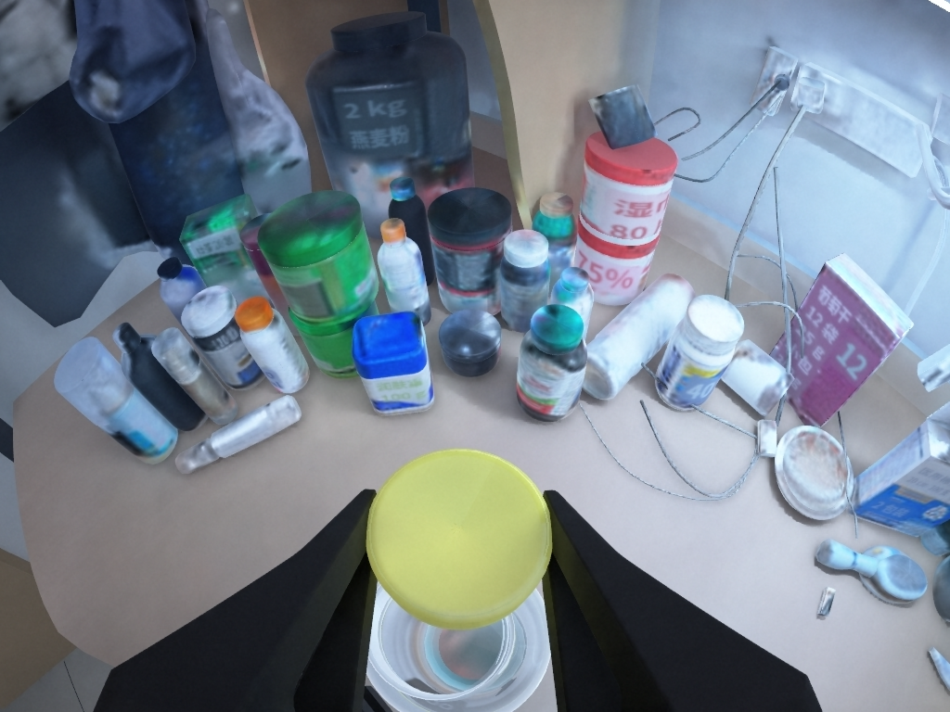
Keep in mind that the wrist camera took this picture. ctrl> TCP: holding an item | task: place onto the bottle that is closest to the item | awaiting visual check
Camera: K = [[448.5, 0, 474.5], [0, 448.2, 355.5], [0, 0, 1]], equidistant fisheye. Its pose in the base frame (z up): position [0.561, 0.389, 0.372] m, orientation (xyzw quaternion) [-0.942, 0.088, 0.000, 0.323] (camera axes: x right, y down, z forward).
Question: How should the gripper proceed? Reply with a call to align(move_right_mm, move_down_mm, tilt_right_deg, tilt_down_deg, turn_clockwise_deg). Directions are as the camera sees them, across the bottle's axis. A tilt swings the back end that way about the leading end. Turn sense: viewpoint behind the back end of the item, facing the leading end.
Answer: align(-6.5, 20.6, -5, 2, 0)

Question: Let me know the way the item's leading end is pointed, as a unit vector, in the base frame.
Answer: [-0.09, -0.02, -1.00]

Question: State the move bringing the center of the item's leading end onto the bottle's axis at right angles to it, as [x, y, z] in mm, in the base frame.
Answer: [-9.8, -19.3, 0.0]

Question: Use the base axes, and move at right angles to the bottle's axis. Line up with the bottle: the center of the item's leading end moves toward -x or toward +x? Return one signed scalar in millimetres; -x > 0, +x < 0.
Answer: 9.8

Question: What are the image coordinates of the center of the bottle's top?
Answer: [433, 630]

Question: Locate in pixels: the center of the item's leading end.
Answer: [459, 549]

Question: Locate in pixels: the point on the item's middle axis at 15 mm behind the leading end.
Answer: [459, 532]

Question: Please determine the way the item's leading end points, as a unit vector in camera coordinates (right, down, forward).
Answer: [-0.03, 0.64, 0.77]

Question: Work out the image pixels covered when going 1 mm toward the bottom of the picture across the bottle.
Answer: 3.8

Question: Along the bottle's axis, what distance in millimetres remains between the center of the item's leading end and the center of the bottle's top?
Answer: Hard to tell from nearly end-on: probably 0 to 12 mm. A look from the side would help.

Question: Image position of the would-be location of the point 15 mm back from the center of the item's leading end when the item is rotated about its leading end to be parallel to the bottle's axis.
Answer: [453, 534]

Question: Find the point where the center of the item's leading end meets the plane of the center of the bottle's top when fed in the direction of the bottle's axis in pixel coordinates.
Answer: [460, 553]
